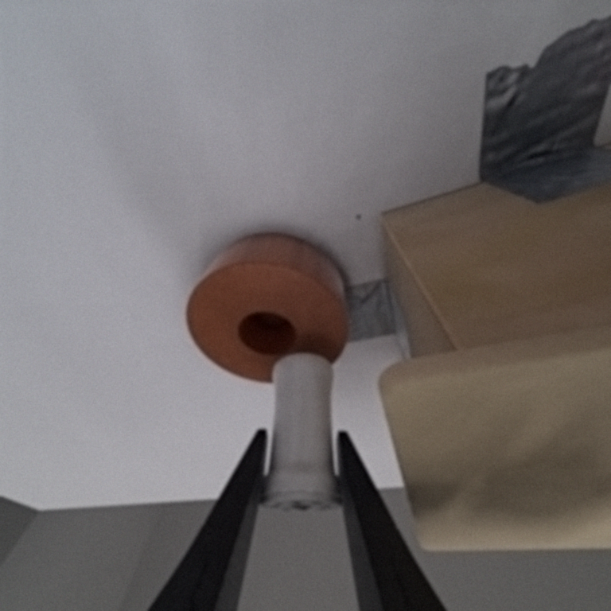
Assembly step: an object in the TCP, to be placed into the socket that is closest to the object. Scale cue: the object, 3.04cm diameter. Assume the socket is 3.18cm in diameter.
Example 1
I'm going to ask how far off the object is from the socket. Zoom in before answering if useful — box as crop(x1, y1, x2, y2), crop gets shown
crop(150, 250, 480, 580)
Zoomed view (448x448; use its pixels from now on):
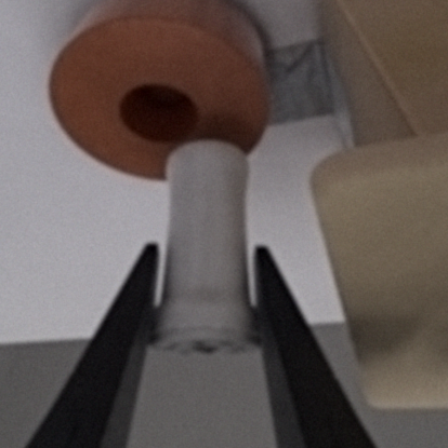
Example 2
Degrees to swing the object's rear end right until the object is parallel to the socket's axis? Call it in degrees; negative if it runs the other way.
-3
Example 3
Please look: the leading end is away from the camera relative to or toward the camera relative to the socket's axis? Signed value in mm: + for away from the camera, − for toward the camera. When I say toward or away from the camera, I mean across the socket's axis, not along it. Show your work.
Leading end at (208, 162), socket at (159, 115)
Gap along the axis ≈ 14.8 mm
Pushed straight in, it lands at (210, 133)
Its miss has a component of 10.8 px away from the camera
Scale that way ≈ 1.77 px/mm
Offset = 10.8 / 1.77 = 6.1 mm
=> +6.1
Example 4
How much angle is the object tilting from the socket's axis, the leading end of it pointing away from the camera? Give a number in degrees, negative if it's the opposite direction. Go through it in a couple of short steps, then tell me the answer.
Leading end at (208, 162)
50 mm back along its center line: (205, 323)
If it were straight, that would be at (198, 314)
The difference has a component of 10.7 px away from the camera
At about 1.49 px/mm, that's 10.7 / 1.49 = 7.2 mm
Its rear end leans asin(7.2 / 50) = 8° that way, so its leading end points toward the camera
=> -8
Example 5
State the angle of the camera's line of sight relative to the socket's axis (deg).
44°
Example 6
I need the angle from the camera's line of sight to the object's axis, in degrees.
59°
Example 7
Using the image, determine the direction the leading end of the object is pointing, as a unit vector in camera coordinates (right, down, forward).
[0.01, -0.71, 0.71]
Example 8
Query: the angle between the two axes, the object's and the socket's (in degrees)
9°
